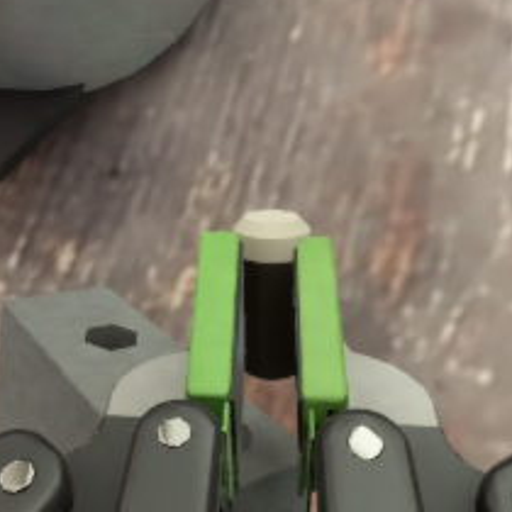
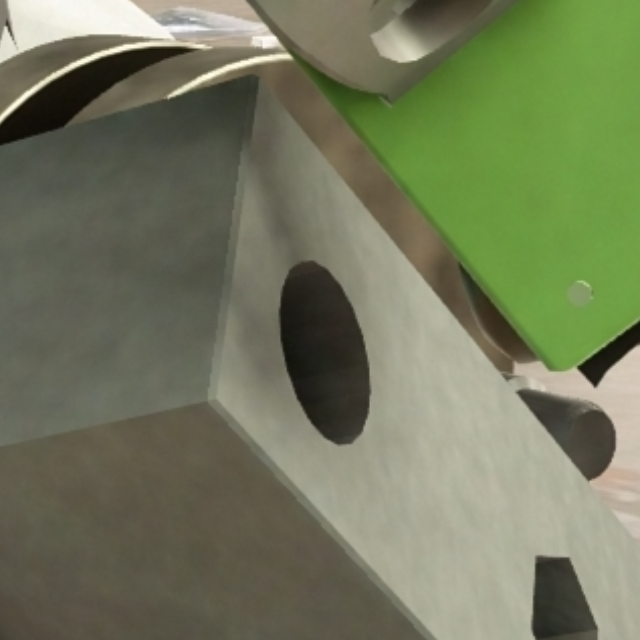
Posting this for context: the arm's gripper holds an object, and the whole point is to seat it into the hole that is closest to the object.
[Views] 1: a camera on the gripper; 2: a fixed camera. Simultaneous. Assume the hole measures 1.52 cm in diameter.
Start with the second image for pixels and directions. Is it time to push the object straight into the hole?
No. Swing the object's back end 8° towards the camera, pivoting on its leading end. Move the object 2.9 mm down in the image and 9.4 mm away from the camera. Then guide it straight in.
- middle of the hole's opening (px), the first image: (215, 432)
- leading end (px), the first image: (271, 368)
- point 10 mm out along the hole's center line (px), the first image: (221, 387)
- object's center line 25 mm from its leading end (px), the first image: (271, 241)
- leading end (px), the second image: (479, 279)
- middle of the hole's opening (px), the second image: (325, 352)
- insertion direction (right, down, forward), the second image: [-0.79, 0.22, 0.58]
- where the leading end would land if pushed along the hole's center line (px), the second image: (266, 328)
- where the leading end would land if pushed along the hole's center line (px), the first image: (258, 452)

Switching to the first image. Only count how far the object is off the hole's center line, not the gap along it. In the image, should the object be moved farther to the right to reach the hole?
No
